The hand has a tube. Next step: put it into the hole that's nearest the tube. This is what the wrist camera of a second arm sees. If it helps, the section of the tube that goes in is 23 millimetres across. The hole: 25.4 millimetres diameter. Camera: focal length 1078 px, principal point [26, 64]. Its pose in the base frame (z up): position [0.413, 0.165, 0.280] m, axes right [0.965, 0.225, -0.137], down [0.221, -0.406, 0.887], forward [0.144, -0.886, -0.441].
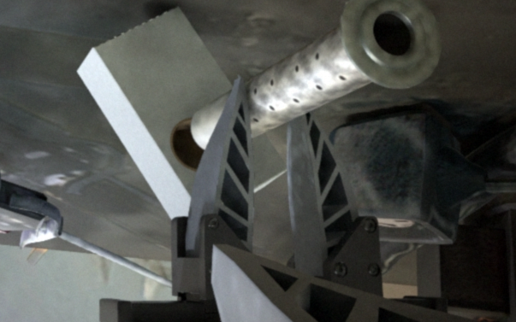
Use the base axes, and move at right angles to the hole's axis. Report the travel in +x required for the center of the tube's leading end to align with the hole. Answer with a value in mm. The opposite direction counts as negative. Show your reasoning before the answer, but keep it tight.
Move right ≈ 0.0 mm, along [0.99, 0.00, -0.14]
Move down in the image ≈ 0.3 mm, along [0.14, 0.00, 0.99]
x: 0.0 × 0.99 + 0.3 × 0.14 = 0.0 mm
Final answer: 0.0
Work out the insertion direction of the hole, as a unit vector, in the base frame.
[0.00, -1.00, 0.00]
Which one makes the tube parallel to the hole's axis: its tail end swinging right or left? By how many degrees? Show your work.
Leading end at [213, 128]
50 mm back along its center line: [261, 103]
If it were straight, that would be at [258, 87]
The difference has a component of 1.8 px right
At about 2.21 px/mm, that's 1.8 / 2.21 = 0.8 mm
Its tail end leans asin(0.8 / 50) = 1° that way, so its leading end points left
Final answer: 1° left
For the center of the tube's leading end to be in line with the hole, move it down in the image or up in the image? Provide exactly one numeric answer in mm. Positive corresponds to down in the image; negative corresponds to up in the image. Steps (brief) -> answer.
Leading end at [213, 128], hole at [197, 144]
Gap along the axis ≈ 20.9 mm
Pushed straight in, it lands at [197, 144]
Its miss has a component of 0.5 px up in the image
Scale that way ≈ 1.95 px/mm
Offset = 0.5 / 1.95 = 0.3 mm
Final answer: 0.3
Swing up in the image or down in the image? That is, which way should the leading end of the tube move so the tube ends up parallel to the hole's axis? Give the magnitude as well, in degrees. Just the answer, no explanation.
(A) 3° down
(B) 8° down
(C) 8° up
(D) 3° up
B
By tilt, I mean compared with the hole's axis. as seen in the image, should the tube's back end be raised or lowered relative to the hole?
it should be raised.
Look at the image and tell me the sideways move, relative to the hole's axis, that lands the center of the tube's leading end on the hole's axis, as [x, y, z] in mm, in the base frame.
[0.1, 0.0, 0.3]
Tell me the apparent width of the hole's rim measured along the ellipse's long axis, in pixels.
53
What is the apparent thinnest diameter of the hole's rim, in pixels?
45
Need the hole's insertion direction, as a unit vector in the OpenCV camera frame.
[-0.23, 0.41, 0.89]
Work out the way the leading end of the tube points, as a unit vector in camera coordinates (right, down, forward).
[-0.24, 0.27, 0.93]
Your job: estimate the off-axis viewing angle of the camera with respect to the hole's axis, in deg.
30
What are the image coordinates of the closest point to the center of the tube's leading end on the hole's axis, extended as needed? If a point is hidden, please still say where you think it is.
[213, 129]
